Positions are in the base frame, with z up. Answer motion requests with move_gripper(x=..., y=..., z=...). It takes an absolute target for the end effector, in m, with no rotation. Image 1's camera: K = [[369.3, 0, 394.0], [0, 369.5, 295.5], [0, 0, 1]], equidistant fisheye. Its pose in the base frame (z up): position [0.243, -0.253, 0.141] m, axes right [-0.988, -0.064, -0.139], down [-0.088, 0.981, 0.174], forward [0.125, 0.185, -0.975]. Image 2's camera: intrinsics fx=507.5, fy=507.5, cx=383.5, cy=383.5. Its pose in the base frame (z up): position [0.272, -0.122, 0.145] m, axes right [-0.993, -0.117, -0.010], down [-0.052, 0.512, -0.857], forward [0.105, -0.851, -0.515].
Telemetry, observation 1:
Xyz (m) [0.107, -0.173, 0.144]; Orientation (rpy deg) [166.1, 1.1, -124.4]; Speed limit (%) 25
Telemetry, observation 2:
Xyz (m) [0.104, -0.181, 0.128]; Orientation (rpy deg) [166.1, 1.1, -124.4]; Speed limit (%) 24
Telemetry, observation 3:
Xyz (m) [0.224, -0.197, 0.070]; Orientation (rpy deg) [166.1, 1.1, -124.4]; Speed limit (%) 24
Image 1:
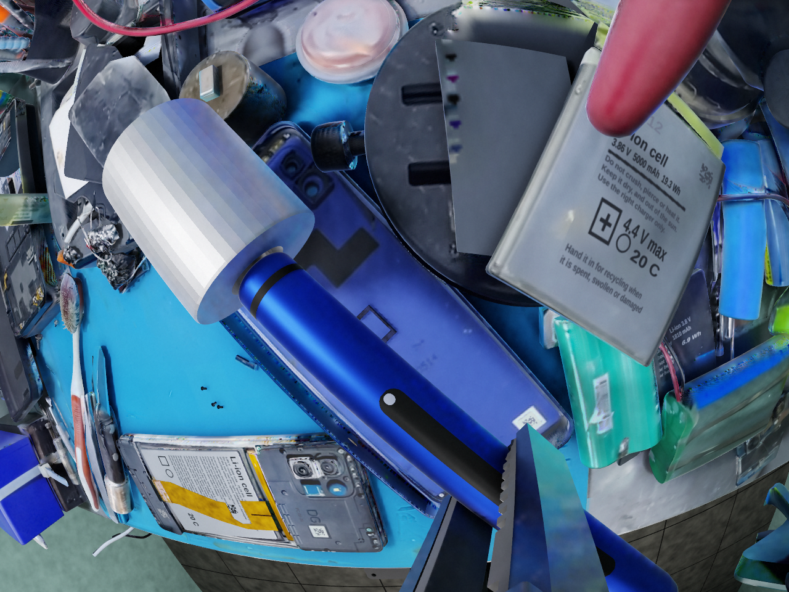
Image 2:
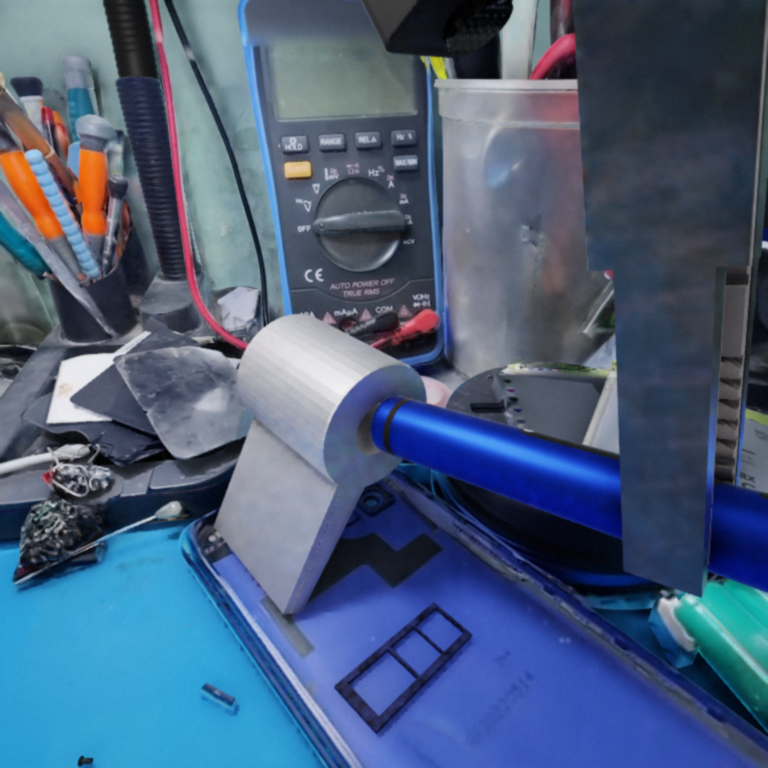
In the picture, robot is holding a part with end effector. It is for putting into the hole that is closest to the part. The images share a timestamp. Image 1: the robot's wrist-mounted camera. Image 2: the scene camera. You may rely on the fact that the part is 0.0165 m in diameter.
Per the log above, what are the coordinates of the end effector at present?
[0.224, -0.197, 0.070]
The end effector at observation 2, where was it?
[0.104, -0.181, 0.128]
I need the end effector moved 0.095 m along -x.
move_gripper(x=0.129, y=-0.197, z=0.070)
